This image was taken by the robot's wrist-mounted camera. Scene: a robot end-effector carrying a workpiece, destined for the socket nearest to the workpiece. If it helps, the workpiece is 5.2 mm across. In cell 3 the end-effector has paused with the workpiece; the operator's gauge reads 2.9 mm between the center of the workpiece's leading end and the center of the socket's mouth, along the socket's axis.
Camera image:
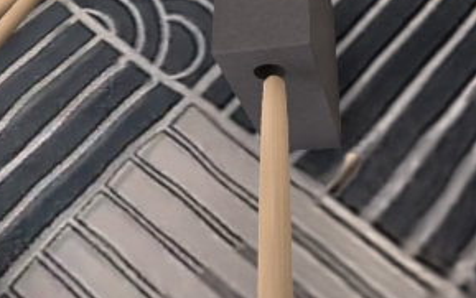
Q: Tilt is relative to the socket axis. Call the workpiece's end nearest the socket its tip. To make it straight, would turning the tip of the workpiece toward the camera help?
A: Yes
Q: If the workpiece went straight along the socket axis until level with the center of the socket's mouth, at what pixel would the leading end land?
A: (274, 67)
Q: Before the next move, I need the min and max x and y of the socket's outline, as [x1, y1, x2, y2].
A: [253, 63, 286, 80]
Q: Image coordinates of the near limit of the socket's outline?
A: (269, 63)
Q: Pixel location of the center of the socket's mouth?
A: (269, 72)
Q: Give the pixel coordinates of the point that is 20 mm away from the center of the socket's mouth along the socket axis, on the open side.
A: (269, 169)
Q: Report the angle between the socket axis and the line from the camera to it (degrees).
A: 60.9°
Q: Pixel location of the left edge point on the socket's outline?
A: (252, 72)
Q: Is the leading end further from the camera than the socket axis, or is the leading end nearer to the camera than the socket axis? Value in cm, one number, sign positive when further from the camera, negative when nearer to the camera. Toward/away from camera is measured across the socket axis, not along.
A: -0.20
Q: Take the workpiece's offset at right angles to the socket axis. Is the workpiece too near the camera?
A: Yes
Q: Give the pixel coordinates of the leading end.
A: (274, 80)
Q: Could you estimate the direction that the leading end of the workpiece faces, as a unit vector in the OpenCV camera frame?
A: [0.06, -0.75, 0.65]
